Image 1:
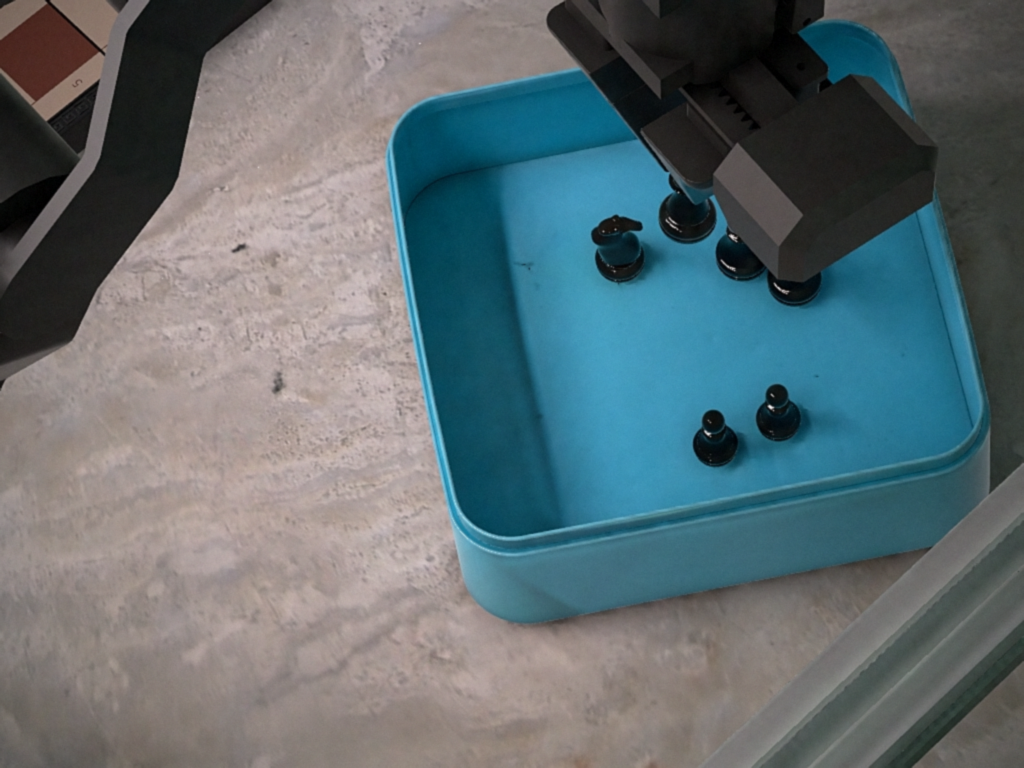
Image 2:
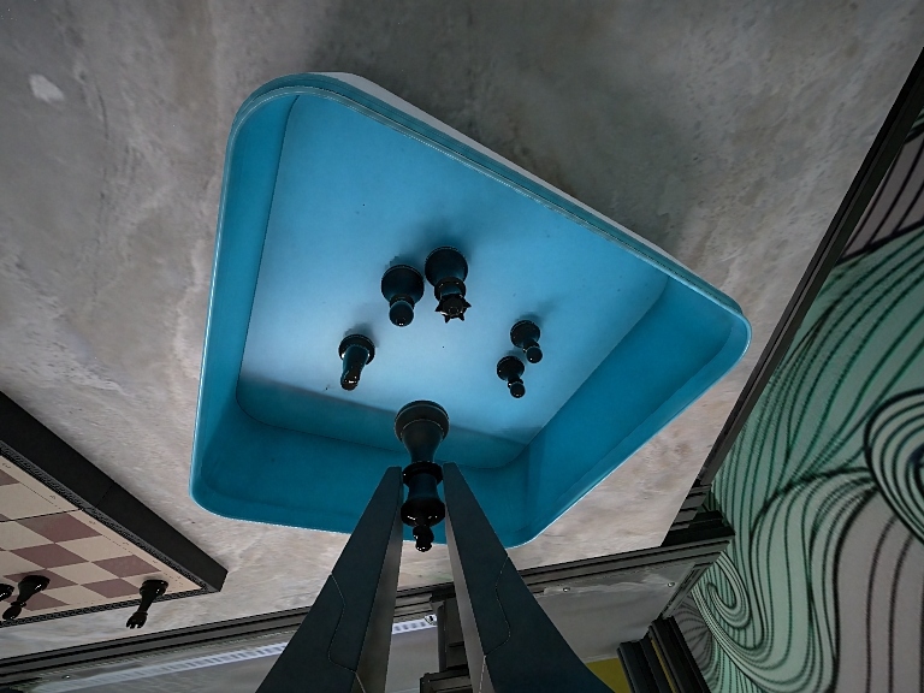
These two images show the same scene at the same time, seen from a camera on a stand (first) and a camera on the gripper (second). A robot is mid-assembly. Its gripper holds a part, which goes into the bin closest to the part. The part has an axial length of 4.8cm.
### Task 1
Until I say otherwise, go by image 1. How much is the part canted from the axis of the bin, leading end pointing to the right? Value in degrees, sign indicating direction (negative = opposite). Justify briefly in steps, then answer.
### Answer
Leading end at (687, 221)
10 mm back along its center line: (687, 204)
If it were straight, that would be at (686, 206)
The difference has a component of 2.0 px to the right
At about 2.94 px/mm, that's 2.0 / 2.94 = 0.7 mm
Its rear end leans asin(0.7 / 10) = 4° that way, so its leading end points to the left
=> -4

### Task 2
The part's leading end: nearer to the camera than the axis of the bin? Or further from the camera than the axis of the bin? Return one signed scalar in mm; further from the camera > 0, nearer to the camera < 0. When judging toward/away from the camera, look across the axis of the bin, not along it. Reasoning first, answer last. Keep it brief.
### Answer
Image 1: leading end at (687, 221), bin at (678, 270)
Image 2: leading end at (422, 419), bin at (452, 432)
Let g be the gap along the axis, d the offset away from image 1's camera, and s the offset to the right in image 1
s ≈ 4.9 mm
In image 1 it looks 16.4 mm out along the axis: 0.51 g + 0.86 d = 16.4
In image 2 it looks -6.0 mm out along the axis: 0.78 g - 0.37 d - 0.51 s = -6.0
Solving: g = 3.6 mm, d = 17.0 mm
=> 17.0

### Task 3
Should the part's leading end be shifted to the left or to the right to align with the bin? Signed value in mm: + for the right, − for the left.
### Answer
-4.9
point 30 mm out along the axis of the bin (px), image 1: (673, 224)
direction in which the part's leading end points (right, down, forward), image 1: [0.03, 0.53, 0.85]
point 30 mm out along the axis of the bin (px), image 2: (460, 502)
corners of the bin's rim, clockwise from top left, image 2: (242, 40), (775, 331), (517, 553), (187, 515)
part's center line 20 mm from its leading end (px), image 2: (422, 462)
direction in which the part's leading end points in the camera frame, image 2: [-0.10, -0.53, 0.84]
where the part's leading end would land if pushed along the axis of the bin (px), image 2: (421, 412)
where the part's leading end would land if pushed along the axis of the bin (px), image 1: (688, 226)

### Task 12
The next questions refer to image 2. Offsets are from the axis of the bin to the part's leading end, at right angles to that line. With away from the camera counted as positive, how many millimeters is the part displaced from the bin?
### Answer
-13.3 mm
